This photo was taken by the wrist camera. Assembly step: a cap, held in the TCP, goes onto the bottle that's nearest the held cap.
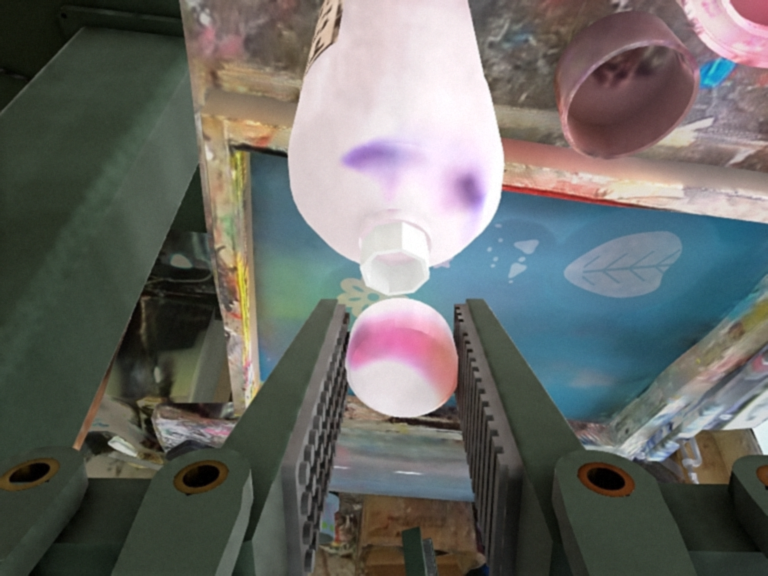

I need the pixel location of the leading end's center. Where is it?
[401, 345]

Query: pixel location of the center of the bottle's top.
[394, 273]

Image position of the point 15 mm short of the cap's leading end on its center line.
[401, 372]

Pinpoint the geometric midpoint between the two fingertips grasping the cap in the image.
[401, 345]

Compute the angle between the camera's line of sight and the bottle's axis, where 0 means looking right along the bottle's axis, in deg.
47.2°

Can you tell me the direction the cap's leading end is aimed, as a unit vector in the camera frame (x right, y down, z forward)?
[0.03, -0.33, 0.94]

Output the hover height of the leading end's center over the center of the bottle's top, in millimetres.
34 mm

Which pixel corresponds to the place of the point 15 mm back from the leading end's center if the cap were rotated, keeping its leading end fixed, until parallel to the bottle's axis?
[401, 395]

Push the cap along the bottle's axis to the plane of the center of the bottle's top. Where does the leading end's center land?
[402, 253]

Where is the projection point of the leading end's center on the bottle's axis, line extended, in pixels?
[392, 363]

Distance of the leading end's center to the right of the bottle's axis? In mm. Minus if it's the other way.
+2

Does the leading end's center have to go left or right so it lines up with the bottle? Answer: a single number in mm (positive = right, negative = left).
-2

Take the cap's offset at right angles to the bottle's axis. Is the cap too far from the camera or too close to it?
Too close to the camera, by 9 mm.

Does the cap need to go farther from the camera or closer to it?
Farther from the camera, by 9 mm.

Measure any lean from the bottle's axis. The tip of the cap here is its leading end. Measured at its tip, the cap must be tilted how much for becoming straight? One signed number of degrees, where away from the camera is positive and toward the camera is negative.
-29.7°

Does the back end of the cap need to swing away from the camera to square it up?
Yes
